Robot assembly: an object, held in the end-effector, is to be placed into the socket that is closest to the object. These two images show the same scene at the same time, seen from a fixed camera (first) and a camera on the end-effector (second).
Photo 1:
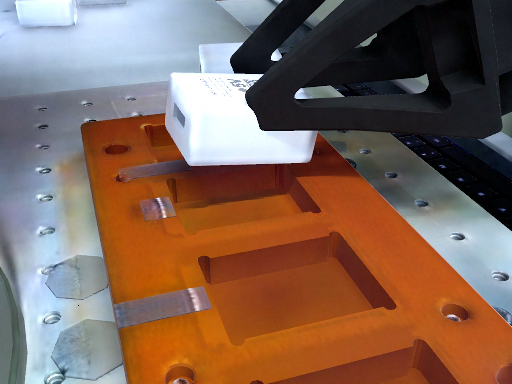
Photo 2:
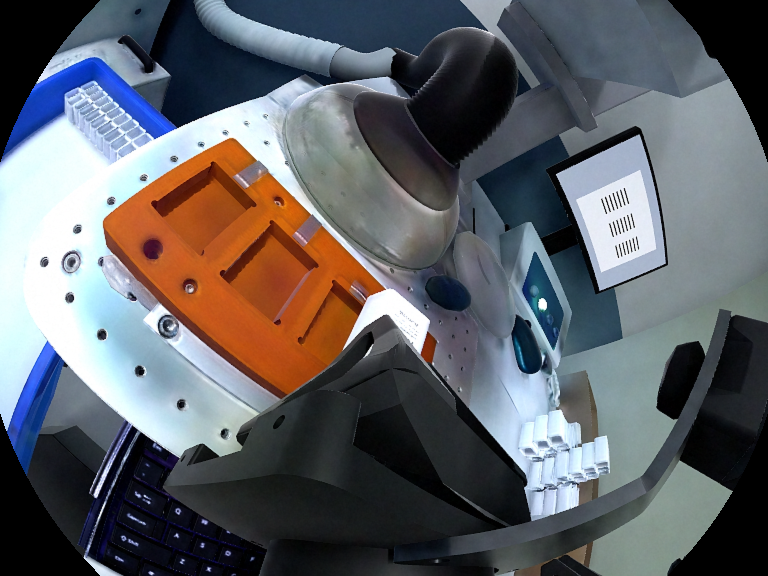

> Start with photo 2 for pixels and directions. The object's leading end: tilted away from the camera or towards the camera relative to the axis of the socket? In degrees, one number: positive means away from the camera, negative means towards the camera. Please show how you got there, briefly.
Leading end at (372, 346)
10 mm back along its center line: (384, 344)
If it were straight, that would be at (385, 342)
The difference has a component of 1.9 px towards the camera
At about 1.3 px/mm, that's 1.9 / 1.3 = 1.5 mm
Its rear end leans asin(1.5 / 10) = 9° that way, so its leading end points away from the camera
Answer: +9
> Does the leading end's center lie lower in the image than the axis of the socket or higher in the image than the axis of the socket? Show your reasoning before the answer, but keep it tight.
Leading end at (372, 346), socket at (341, 328)
Gap along the axis ≈ 11.3 mm
Pushed straight in, it lands at (359, 349)
Its miss has a component of 25.6 px down in the image
Scale that way ≈ 1.75 px/mm
Offset = 25.6 / 1.75 = 14.6 mm
Answer: lower
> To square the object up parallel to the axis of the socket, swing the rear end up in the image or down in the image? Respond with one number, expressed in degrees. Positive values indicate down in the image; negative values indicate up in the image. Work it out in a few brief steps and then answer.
Leading end at (372, 346)
10 mm back along its center line: (384, 344)
If it were straight, that would be at (385, 342)
The difference has a component of 1.5 px down in the image
At about 1.89 px/mm, that's 1.5 / 1.89 = 0.8 mm
Its rear end leans asin(0.8 / 10) = 5° that way, so its leading end points up in the image
Answer: -5
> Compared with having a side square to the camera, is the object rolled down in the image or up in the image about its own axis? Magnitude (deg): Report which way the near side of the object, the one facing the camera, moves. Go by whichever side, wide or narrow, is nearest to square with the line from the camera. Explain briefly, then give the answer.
Across its leading end, its midline runs from (357, 383) to (387, 312)
Square to the camera, that would run from (377, 386) to (368, 305)
So it's rolled about 35° up in the image
Answer: 35° up
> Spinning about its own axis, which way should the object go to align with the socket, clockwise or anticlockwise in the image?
It should go clockwise.
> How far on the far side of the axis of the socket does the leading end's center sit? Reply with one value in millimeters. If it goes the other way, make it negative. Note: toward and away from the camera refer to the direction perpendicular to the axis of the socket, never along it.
+8.3
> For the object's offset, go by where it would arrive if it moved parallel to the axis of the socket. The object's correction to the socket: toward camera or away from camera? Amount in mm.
Toward camera, 8.3 mm.
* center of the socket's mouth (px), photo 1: (240, 195)
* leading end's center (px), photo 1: (235, 145)
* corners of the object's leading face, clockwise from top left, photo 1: (163, 126), (272, 126), (308, 165), (189, 168)
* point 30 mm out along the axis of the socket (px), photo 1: (240, 117)
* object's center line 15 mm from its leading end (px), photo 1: (241, 108)
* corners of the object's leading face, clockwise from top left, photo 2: (366, 296), (405, 326), (379, 395), (332, 368)
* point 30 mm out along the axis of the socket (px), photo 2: (378, 314)
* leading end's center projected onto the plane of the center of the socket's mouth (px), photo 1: (235, 172)
